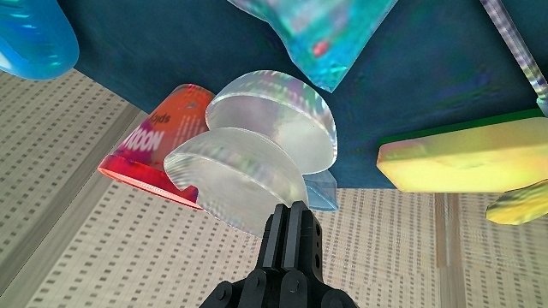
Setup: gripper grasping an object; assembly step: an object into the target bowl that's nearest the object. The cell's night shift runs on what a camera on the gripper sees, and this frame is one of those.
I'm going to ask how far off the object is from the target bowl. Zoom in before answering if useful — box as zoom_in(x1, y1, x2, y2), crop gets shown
zoom_in(140, 30, 390, 280)
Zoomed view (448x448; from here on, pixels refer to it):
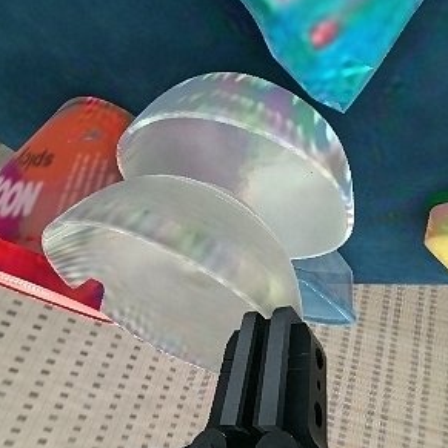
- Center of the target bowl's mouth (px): [229, 204]
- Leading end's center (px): [218, 223]
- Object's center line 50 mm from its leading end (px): [169, 303]
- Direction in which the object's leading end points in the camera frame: [0.40, -0.71, 0.58]
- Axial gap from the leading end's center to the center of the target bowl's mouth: 7.3 mm
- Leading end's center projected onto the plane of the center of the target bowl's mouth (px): [223, 211]
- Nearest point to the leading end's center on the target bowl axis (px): [225, 216]
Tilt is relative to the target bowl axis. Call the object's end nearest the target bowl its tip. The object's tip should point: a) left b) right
a
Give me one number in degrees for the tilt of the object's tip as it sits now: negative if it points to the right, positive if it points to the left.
-9°
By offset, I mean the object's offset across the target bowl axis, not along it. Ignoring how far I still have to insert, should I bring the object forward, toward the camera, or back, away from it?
I should bring it forward.
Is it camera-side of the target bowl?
No.
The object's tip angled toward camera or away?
away
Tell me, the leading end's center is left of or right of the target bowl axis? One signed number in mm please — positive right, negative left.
-1.8
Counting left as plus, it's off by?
1.8 mm
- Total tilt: 14 degrees
